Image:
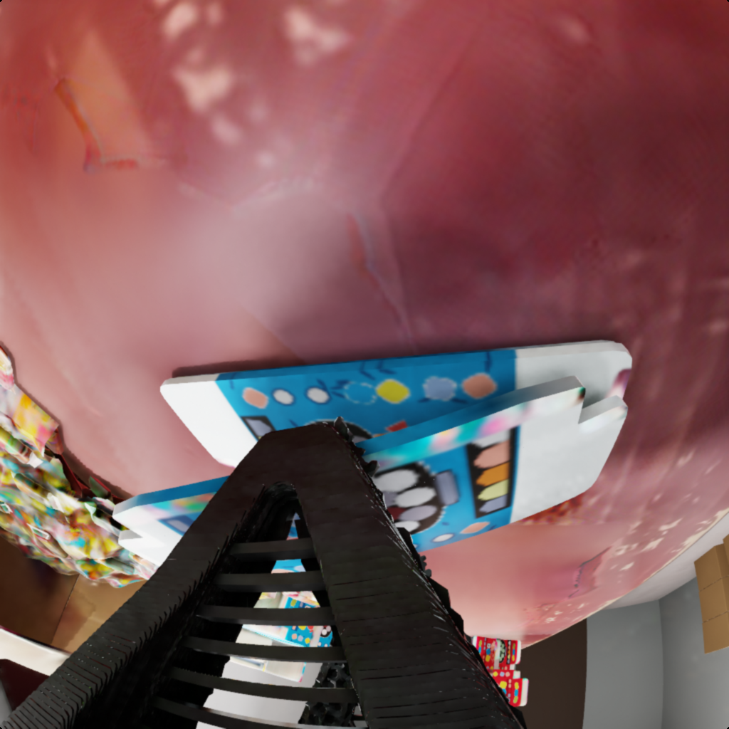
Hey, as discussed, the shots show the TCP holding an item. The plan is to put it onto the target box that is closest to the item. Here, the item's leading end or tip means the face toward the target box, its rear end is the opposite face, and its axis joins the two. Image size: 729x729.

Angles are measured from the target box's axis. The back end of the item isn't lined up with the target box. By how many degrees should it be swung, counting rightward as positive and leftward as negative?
-19°
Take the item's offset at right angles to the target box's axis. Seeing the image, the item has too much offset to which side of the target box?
The left
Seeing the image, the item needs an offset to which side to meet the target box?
The right
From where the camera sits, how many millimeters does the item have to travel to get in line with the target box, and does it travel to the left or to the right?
0.7 mm, to the right
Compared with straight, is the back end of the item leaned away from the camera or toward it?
Toward the camera
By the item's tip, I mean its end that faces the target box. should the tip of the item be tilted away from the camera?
no
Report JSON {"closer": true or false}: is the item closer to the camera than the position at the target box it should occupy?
{"closer": true}
